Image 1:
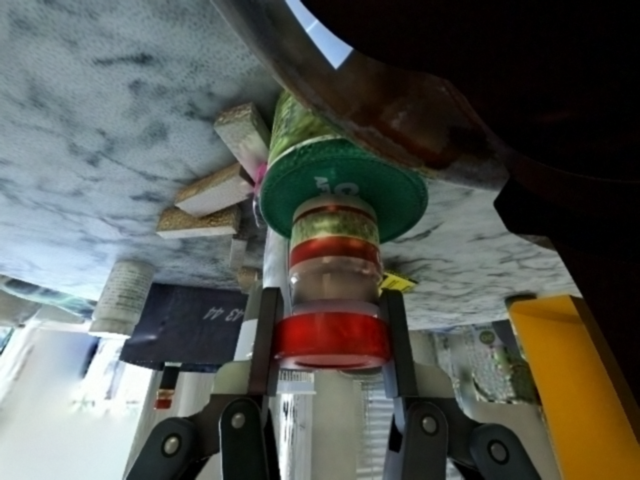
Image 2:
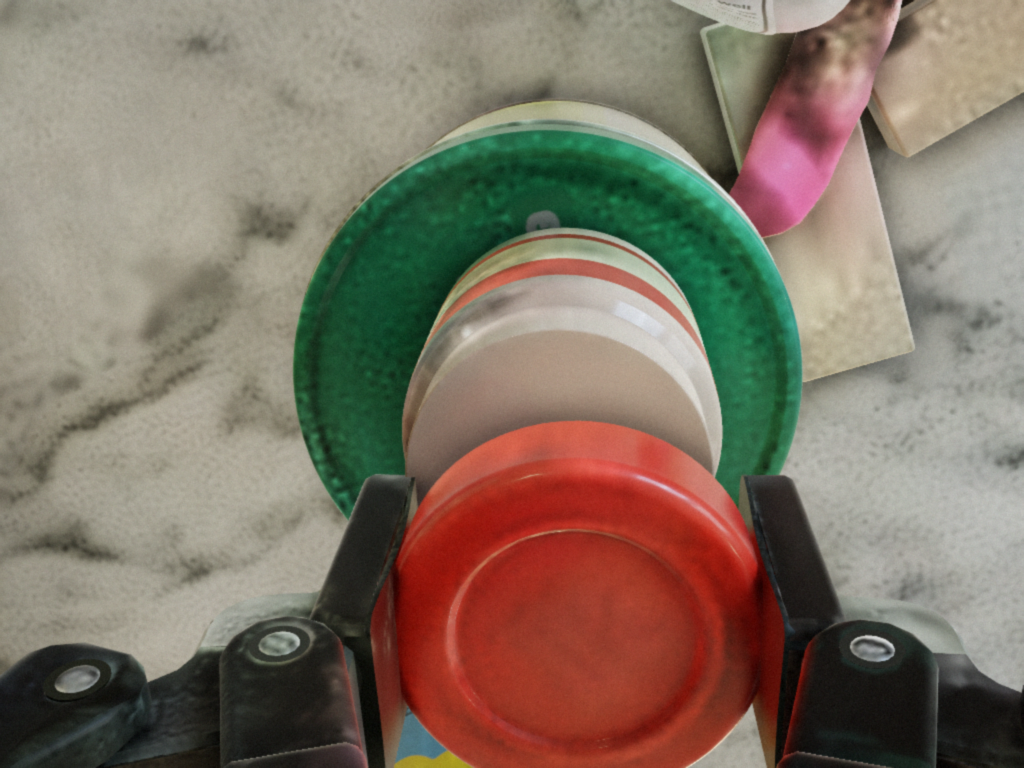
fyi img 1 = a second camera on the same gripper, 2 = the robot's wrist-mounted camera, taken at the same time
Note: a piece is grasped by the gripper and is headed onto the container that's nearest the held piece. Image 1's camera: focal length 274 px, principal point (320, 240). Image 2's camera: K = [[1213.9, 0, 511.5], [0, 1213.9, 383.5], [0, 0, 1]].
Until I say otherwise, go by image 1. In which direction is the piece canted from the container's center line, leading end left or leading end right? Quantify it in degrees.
Left, 1°

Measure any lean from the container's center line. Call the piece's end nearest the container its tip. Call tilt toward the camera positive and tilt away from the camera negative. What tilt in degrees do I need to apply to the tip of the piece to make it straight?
+2°

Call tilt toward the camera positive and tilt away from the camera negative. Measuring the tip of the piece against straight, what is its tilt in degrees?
-2°

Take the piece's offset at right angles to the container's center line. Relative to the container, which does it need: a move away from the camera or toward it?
away

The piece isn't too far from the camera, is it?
No, it isn't.

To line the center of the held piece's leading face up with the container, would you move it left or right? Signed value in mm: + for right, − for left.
2

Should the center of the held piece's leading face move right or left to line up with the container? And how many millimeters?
Right, 2 mm
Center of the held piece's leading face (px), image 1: (331, 327)
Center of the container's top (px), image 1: (335, 311)
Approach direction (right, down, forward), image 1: [0.02, -0.88, 0.48]
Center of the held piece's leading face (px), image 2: (577, 583)
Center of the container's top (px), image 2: (558, 478)
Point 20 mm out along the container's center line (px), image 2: (554, 546)
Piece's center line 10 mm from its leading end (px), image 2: (575, 627)
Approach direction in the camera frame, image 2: [0.06, -0.31, 0.95]
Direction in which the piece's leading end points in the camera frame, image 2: [0.07, -0.35, 0.93]
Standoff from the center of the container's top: 9 mm
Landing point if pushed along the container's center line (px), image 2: (577, 551)
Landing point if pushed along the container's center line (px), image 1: (331, 305)

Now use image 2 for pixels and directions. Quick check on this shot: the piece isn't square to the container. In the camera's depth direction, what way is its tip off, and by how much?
Toward the camera, 3°

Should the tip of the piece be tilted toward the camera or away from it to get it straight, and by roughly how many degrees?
Away from the camera, 3°
